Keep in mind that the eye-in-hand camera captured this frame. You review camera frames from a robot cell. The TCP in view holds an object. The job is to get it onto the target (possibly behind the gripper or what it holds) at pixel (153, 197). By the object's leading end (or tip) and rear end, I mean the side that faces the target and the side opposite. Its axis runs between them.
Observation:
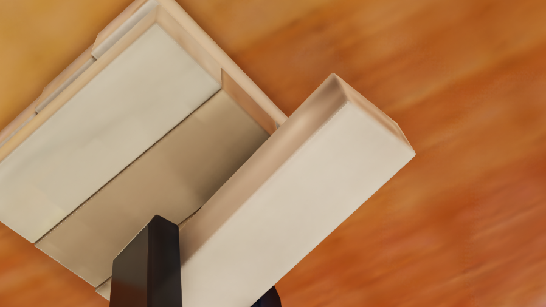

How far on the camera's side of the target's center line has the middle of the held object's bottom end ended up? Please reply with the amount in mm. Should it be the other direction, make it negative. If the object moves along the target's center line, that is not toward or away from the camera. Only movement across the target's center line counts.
8.9

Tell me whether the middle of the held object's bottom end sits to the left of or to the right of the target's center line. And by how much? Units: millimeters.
30.4 mm right

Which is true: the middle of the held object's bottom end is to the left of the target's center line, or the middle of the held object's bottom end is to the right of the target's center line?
Right

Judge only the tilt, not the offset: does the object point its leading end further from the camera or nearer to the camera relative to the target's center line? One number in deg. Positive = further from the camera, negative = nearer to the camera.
-2

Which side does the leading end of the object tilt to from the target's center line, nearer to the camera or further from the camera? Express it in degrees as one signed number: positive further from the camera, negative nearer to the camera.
-2

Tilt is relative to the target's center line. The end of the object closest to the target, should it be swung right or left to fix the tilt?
It should be swung right.

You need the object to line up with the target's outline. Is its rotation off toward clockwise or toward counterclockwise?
It's off toward counterclockwise.

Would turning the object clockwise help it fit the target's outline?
Yes.
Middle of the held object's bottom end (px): (265, 197)
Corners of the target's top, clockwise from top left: (31, 246), (222, 87), (282, 146), (95, 290)
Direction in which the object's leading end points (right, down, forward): [-0.15, -0.54, 0.83]
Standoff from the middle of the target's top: 13.8 mm
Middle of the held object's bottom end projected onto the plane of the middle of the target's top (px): (261, 169)
